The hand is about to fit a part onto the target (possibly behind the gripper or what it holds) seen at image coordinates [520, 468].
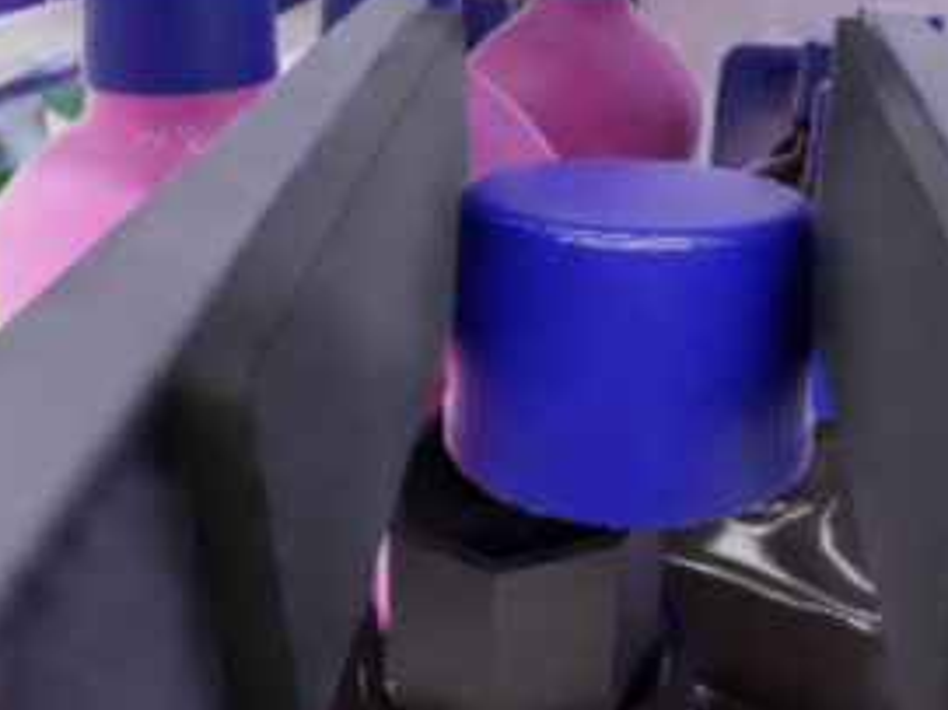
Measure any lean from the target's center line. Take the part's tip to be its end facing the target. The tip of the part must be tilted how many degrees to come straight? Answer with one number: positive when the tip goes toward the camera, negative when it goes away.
-7°

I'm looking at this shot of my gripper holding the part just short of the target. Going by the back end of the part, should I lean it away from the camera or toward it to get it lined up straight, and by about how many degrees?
Toward the camera, 7°

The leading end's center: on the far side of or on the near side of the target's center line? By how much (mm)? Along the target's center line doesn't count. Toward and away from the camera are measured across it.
Near side, 0.6 mm
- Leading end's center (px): (628, 426)
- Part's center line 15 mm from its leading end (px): (635, 239)
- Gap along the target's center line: 4.2 mm
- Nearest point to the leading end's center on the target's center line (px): (521, 420)
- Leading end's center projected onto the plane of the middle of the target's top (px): (625, 473)
